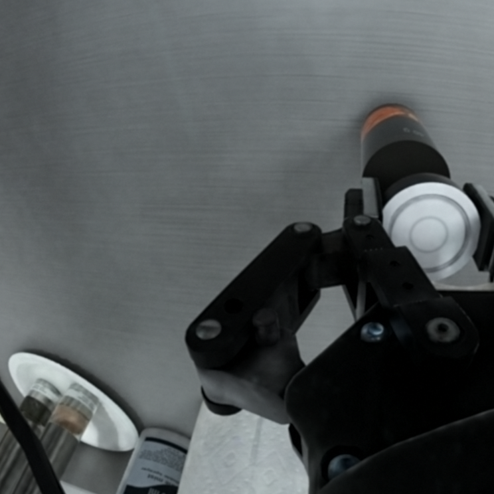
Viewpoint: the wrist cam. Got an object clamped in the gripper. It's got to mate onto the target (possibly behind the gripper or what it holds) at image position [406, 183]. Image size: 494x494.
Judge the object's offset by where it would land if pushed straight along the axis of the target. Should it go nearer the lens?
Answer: Yes

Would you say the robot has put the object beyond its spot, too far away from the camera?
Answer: Yes

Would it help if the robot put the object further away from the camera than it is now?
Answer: No

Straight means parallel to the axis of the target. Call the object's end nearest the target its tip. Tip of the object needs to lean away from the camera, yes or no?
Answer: No

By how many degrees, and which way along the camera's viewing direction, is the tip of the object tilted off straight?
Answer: 5° away from the camera

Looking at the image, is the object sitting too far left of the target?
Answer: No

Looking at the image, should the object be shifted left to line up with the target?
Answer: Yes

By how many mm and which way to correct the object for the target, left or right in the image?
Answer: 2.6 mm left

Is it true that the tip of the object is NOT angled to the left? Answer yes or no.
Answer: no

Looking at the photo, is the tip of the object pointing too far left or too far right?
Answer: It's pointing too far left.

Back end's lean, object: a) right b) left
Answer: a
